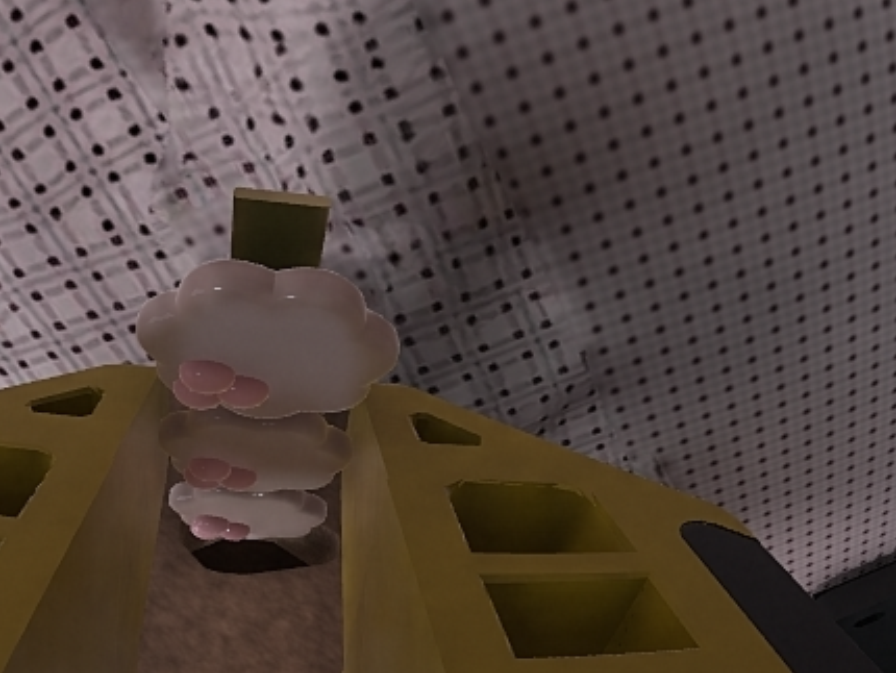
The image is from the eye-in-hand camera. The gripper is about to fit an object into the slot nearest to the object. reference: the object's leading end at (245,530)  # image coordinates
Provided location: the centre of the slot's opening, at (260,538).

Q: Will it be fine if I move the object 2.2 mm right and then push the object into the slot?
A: Not yet. Swing the object's back end 5 degrees down in the image, pivoting on its leading end. Then make that move, and slide it straight in.

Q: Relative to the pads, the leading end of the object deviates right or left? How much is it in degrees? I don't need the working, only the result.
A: Left, 2 degrees
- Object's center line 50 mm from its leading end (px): (264,378)
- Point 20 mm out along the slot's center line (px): (271,510)
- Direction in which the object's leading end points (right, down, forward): [-0.10, 0.57, 0.82]
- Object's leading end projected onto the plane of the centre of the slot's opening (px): (244,534)
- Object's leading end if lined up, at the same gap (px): (261,534)
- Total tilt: 5 degrees
